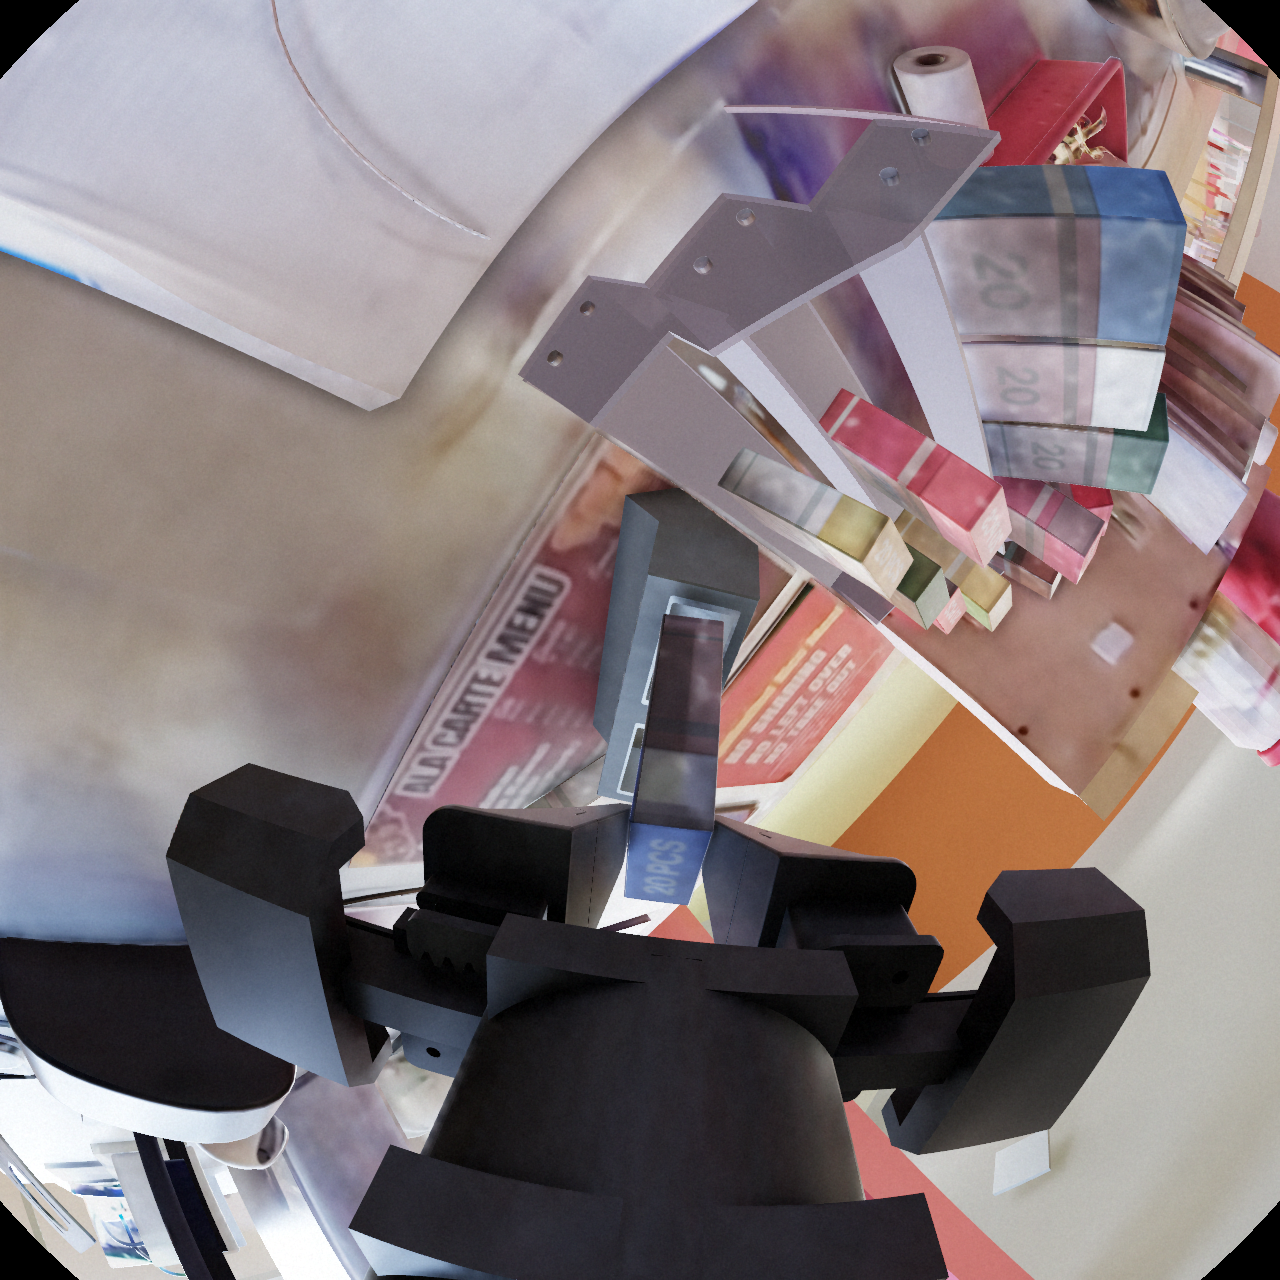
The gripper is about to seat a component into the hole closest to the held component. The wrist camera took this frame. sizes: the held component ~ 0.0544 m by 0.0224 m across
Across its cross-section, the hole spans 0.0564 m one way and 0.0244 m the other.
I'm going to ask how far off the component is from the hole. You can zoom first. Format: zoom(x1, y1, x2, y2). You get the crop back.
zoom(510, 510, 940, 940)
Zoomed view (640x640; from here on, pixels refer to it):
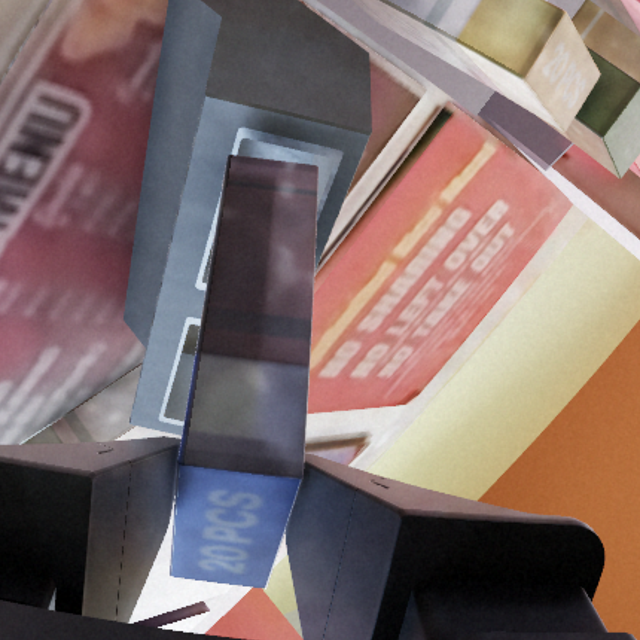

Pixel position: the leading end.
[261, 238]

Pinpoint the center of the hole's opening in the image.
[263, 225]

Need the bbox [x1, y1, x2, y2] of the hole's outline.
[201, 137, 335, 300]

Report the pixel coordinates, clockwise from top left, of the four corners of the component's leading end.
[227, 153], [319, 164], [290, 309], [212, 299]

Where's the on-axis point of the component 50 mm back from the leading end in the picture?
[244, 395]

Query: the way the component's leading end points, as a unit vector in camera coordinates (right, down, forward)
[0.13, -0.67, 0.73]

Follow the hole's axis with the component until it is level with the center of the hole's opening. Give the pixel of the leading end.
[264, 217]

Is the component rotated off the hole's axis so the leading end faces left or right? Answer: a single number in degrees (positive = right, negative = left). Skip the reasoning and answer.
-1

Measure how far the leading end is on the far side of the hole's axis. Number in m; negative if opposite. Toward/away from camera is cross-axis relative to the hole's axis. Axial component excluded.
-0.003

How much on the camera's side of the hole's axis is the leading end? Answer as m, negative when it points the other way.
0.003

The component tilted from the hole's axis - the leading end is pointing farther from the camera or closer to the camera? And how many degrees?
0 deg

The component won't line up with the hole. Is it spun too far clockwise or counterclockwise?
It's spun 7° too far counterclockwise.

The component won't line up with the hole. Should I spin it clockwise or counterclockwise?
Spin it 7° clockwise.
